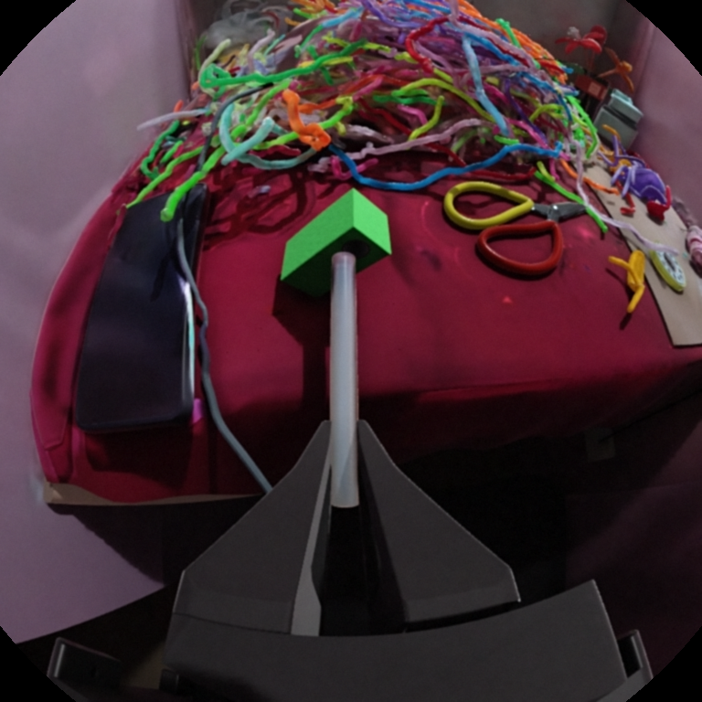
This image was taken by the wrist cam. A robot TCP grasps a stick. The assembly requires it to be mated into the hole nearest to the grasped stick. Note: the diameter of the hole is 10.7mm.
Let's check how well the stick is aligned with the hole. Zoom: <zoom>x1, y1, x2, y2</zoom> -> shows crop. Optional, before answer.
<zoom>270, 240, 390, 360</zoom>
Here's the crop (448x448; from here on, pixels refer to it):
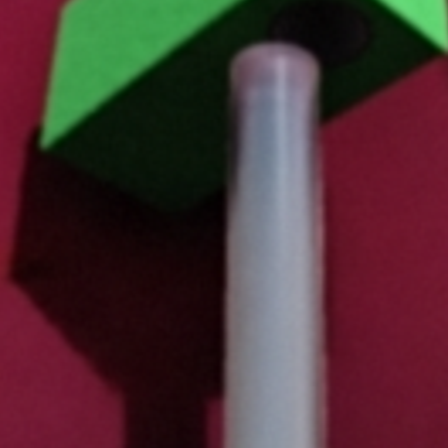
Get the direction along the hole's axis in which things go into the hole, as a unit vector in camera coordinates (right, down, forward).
[0.00, -0.91, 0.41]
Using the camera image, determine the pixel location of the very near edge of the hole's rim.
(320, 2)
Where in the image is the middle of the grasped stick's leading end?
(274, 68)
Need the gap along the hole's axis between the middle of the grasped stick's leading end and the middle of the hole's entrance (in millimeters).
3.8 mm
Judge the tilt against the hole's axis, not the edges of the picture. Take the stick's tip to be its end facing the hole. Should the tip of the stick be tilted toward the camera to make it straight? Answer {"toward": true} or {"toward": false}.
{"toward": false}
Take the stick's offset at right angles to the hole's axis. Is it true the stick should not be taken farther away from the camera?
Yes
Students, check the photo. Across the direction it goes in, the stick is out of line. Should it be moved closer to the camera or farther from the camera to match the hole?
Closer
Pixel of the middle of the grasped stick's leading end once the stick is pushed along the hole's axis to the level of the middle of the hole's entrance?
(274, 44)
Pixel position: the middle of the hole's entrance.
(319, 34)
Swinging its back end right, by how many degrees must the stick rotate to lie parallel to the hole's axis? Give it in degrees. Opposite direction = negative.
-1
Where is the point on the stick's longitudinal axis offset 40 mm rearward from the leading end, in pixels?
(275, 401)
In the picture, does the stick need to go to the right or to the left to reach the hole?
It needs to go to the right.
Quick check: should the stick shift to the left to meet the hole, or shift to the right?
It should shift to the right.
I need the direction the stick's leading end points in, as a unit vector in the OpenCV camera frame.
[-0.01, -0.95, 0.30]
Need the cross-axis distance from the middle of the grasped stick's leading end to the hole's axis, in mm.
5.5 mm
